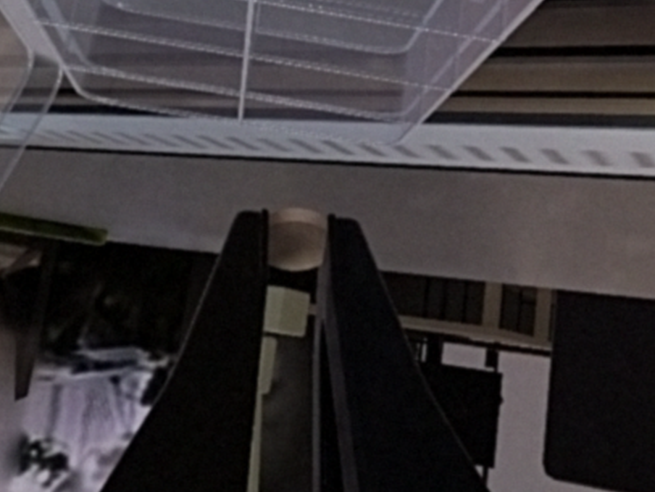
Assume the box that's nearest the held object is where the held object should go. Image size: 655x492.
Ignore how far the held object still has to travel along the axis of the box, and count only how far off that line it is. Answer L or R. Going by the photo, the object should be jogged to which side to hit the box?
R
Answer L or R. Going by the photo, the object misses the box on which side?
L
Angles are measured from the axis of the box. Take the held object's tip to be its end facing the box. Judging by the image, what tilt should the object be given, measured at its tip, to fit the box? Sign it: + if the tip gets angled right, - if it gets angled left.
7°
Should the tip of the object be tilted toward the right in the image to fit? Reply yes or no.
yes
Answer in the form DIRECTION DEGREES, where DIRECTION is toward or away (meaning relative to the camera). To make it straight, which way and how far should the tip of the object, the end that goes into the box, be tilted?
toward 33
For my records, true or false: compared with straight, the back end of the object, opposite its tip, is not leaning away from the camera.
True
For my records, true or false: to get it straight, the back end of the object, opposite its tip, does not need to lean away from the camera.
False
